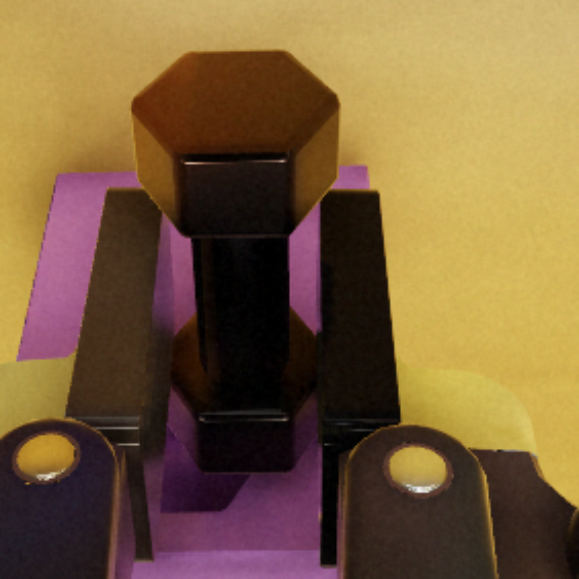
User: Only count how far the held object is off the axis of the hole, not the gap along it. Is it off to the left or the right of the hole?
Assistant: right
